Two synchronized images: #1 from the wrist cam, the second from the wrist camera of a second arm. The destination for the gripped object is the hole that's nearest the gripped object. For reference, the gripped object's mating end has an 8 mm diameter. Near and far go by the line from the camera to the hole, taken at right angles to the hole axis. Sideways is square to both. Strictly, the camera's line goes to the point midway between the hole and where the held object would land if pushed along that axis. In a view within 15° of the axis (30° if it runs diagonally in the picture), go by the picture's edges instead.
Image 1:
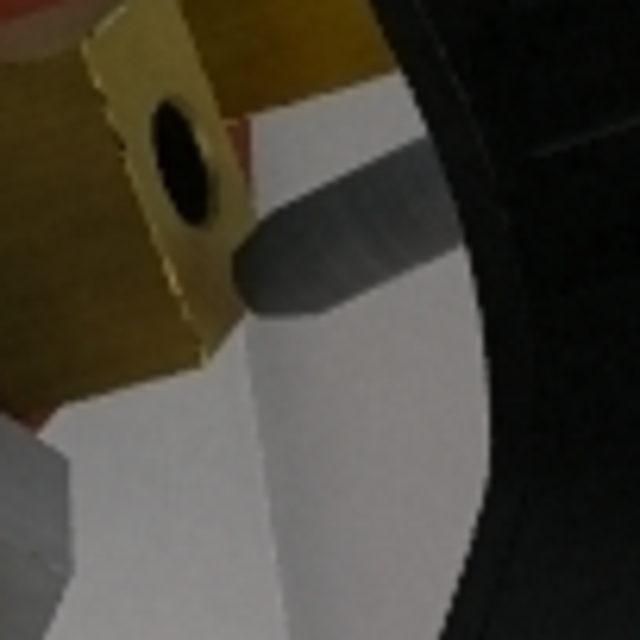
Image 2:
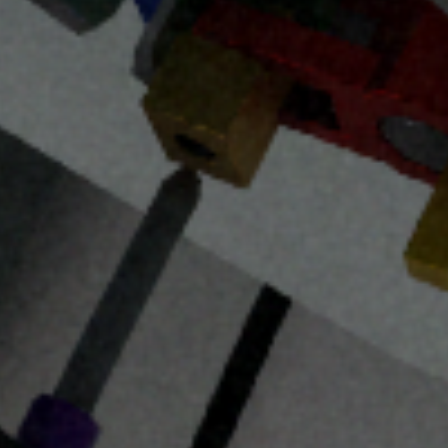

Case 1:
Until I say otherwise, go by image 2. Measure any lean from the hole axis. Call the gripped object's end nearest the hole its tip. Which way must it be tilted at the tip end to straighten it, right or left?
left
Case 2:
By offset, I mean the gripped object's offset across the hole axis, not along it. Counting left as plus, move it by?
1.6 mm
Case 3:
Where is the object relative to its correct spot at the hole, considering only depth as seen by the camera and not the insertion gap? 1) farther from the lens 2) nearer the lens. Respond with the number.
1
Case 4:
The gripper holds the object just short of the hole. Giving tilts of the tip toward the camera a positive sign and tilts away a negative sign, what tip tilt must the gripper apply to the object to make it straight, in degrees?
+9°
